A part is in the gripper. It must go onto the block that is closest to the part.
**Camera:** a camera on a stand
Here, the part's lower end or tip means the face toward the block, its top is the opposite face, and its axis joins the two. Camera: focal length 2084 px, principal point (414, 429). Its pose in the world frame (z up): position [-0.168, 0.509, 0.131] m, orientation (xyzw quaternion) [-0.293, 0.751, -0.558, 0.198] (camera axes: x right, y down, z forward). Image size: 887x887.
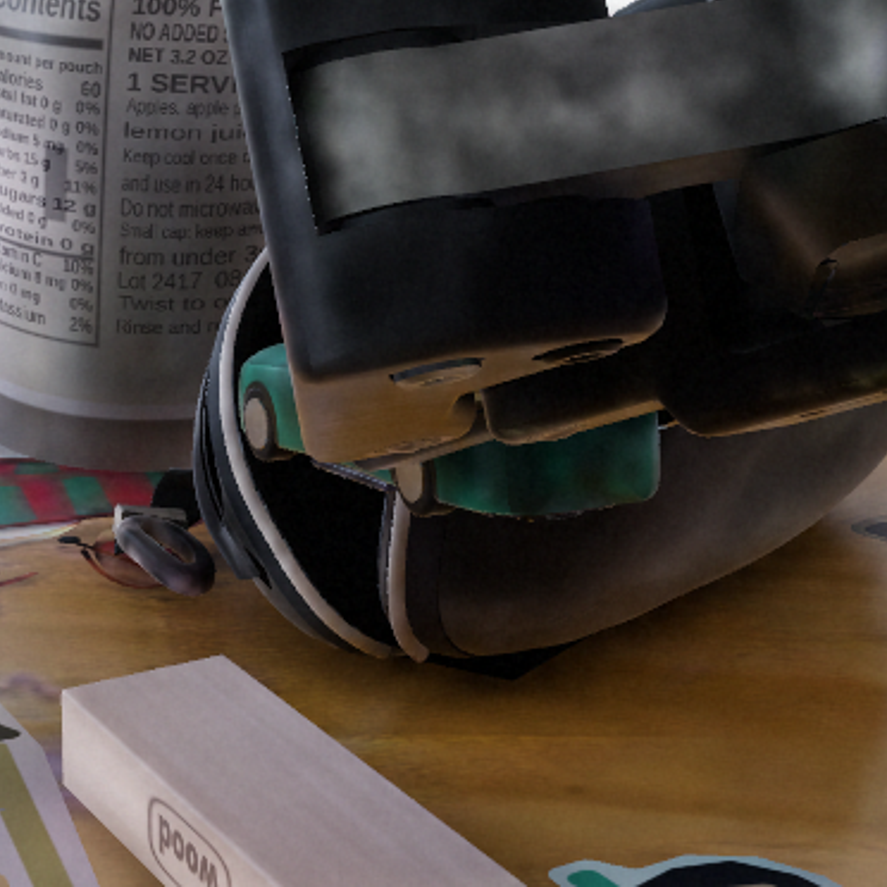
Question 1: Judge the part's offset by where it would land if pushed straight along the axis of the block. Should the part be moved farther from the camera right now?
No

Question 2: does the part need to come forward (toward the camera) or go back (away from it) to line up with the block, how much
forward, 12 mm

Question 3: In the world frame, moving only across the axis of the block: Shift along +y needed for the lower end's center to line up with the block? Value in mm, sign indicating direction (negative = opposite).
21

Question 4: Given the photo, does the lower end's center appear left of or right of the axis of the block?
Right

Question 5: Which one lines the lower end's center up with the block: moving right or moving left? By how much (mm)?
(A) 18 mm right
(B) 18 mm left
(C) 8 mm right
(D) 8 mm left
B

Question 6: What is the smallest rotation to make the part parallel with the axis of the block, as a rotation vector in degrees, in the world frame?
[-3, -8, 0]

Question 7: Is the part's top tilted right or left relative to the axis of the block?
Left

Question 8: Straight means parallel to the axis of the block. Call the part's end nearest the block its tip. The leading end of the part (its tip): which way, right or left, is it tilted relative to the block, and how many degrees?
Right, 4°

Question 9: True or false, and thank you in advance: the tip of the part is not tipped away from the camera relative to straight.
True

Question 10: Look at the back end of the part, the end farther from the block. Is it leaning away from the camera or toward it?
Away

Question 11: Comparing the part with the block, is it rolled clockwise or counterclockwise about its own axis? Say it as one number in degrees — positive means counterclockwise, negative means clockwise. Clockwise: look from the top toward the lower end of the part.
-5

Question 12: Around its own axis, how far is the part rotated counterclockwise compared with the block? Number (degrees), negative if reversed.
-5

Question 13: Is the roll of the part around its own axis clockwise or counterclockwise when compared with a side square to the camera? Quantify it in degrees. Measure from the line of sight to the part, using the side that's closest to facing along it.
28° counterclockwise

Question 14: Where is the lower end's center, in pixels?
(432, 477)

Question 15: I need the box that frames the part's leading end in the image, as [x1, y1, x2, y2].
[260, 434, 622, 529]

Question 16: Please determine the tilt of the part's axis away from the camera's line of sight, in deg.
79

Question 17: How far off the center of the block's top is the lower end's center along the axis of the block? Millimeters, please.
35 mm

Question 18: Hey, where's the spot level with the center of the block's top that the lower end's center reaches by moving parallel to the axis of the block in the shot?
(423, 740)

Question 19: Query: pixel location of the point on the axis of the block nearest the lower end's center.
(282, 507)
